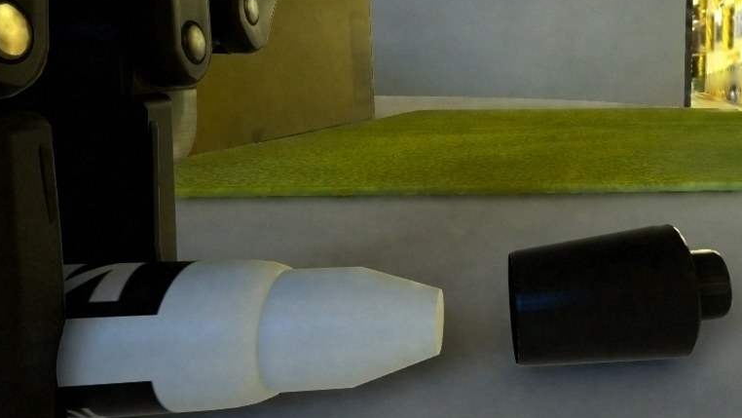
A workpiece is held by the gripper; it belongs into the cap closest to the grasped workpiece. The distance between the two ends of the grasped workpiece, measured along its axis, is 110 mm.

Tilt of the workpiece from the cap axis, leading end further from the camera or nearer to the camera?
Nearer
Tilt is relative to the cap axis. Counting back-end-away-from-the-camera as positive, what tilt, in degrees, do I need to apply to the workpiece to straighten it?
-3.9 degrees
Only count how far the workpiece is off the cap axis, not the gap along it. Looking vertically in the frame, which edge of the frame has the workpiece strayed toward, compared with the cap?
The bottom edge
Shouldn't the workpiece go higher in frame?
Yes
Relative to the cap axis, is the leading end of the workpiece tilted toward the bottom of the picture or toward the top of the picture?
Down
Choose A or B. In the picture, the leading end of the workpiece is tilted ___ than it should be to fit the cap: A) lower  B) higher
A
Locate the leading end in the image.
(439, 321)
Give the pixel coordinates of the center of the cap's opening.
(515, 307)
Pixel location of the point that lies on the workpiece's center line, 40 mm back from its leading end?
(89, 338)
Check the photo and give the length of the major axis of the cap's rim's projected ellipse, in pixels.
111 px
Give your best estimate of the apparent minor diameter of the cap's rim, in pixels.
7 px
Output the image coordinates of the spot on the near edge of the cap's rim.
(519, 306)
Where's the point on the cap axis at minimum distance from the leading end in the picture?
(441, 316)
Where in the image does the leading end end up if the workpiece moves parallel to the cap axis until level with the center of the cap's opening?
(516, 312)
